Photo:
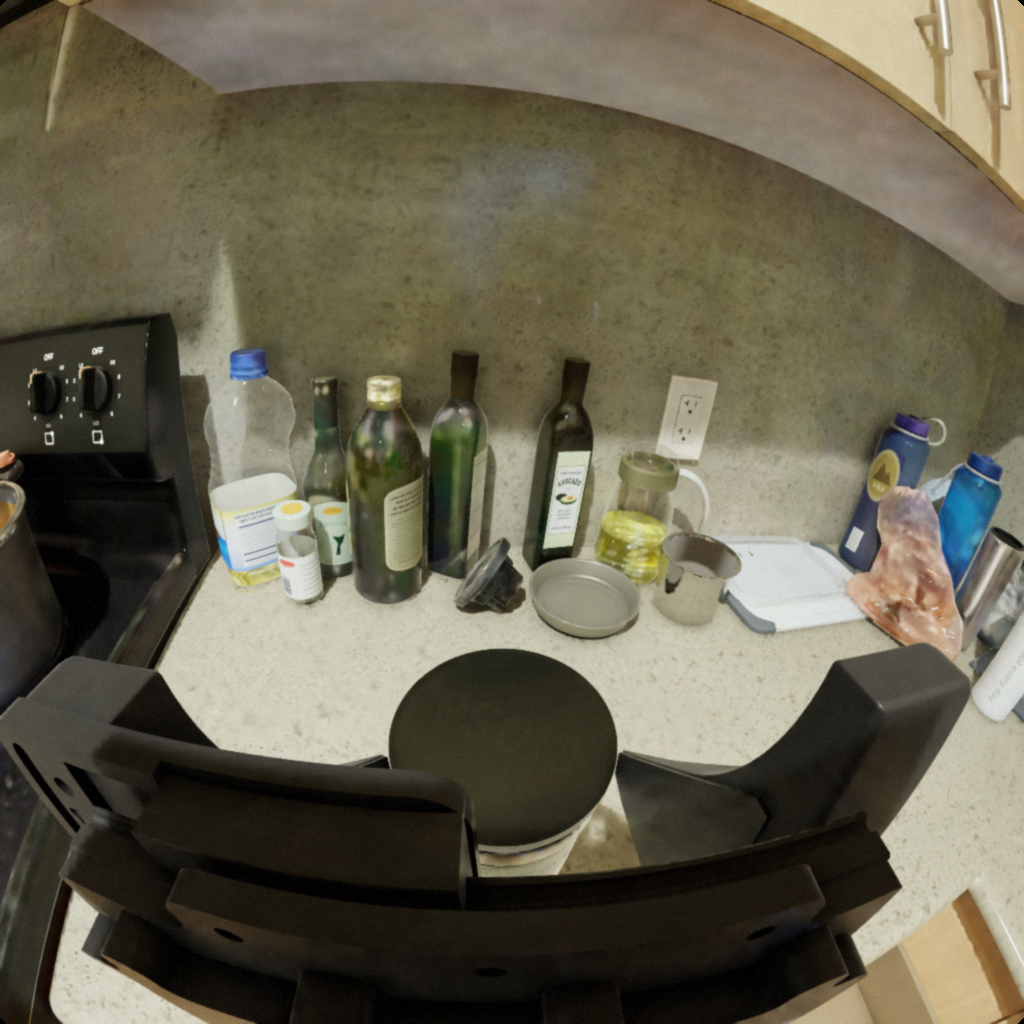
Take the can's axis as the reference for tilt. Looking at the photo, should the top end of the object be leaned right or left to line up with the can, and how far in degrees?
Right, 4°
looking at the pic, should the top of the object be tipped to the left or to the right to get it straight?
right
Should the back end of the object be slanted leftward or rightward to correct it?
It should be slanted rightward.
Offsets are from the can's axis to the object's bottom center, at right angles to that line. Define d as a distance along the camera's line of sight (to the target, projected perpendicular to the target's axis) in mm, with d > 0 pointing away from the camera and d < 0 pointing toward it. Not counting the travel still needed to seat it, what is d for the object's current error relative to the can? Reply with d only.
1.6
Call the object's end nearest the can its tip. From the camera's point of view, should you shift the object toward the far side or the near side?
The near side
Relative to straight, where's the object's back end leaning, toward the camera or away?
It's leaning toward the camera.
